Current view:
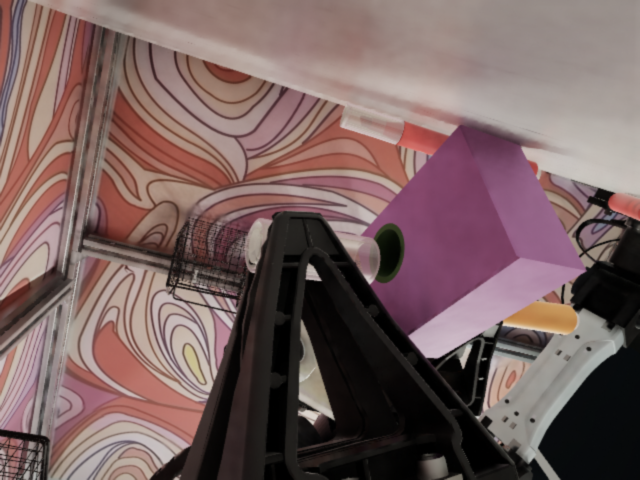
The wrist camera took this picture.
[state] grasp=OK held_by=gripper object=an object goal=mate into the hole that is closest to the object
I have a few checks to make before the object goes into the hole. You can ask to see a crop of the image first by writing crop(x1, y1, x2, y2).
crop(170, 150, 480, 460)
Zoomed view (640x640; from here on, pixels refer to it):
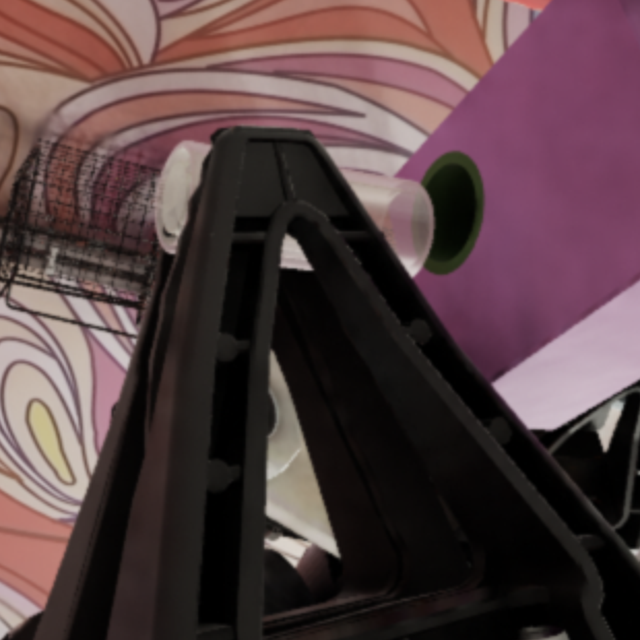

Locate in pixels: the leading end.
(404, 231)

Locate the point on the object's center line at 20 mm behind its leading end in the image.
(285, 213)

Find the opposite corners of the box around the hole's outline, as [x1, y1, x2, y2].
[418, 163, 476, 262]

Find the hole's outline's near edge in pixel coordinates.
(475, 217)

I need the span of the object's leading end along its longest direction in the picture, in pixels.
102

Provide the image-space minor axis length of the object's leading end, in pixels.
56

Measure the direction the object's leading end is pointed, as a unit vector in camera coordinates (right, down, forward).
[0.88, 0.15, 0.45]

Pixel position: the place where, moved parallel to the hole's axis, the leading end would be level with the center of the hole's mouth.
(470, 241)

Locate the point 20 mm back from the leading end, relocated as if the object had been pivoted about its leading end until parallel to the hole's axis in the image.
(284, 211)

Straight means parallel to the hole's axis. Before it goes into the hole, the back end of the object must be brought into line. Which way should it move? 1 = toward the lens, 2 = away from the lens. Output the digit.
2

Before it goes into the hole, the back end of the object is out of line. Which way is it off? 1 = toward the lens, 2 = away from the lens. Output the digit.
1

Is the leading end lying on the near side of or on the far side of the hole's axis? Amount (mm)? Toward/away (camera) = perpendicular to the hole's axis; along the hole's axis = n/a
8.0 mm to the near side

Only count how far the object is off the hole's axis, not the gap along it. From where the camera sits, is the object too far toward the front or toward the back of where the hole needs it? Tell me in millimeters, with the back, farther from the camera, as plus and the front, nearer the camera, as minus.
-8.0 mm
